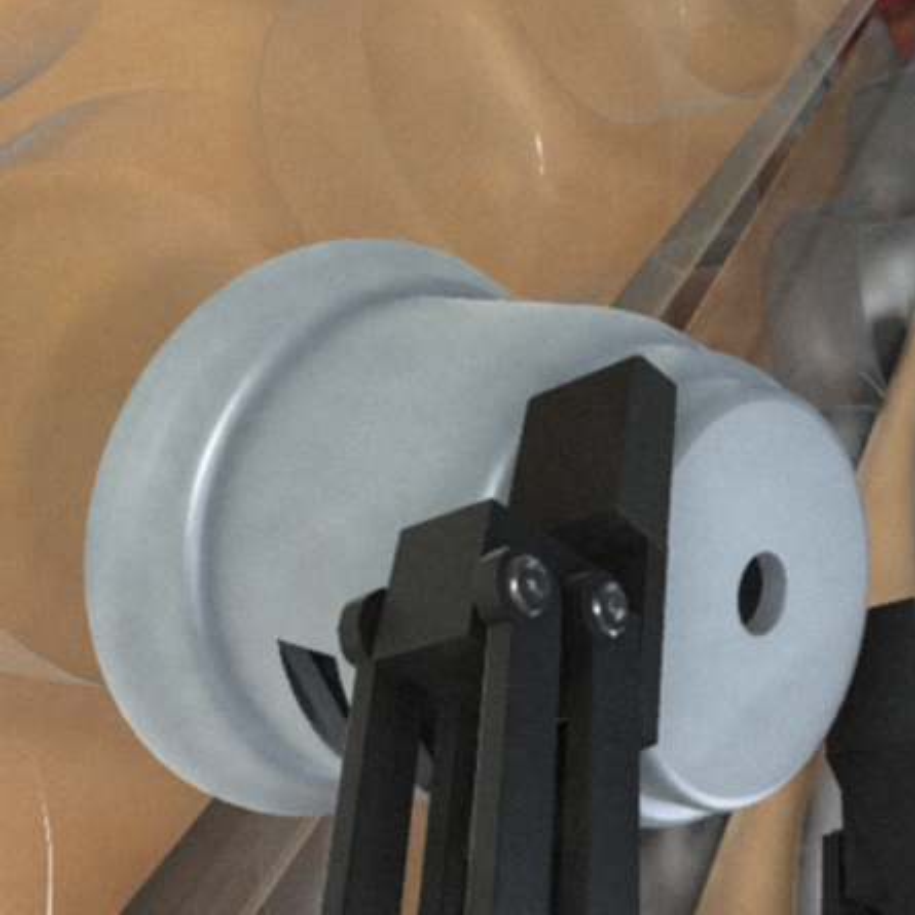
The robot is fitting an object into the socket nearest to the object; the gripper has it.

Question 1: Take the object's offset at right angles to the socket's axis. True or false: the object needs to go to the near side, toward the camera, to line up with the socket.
True
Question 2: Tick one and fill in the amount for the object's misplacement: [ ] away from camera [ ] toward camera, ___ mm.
Away from camera, 12 mm
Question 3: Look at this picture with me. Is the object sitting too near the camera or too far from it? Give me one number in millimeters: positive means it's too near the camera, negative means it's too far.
-12 mm
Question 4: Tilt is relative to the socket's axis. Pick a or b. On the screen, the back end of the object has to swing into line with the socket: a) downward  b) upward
b
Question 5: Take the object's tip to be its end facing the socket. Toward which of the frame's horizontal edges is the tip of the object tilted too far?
Toward the top edge
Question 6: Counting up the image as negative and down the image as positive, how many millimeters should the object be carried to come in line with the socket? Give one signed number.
-26 mm
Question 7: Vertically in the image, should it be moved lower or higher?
Higher
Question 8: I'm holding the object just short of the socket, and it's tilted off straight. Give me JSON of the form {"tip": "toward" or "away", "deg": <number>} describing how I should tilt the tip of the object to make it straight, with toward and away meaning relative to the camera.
{"tip": "toward", "deg": 5.5}
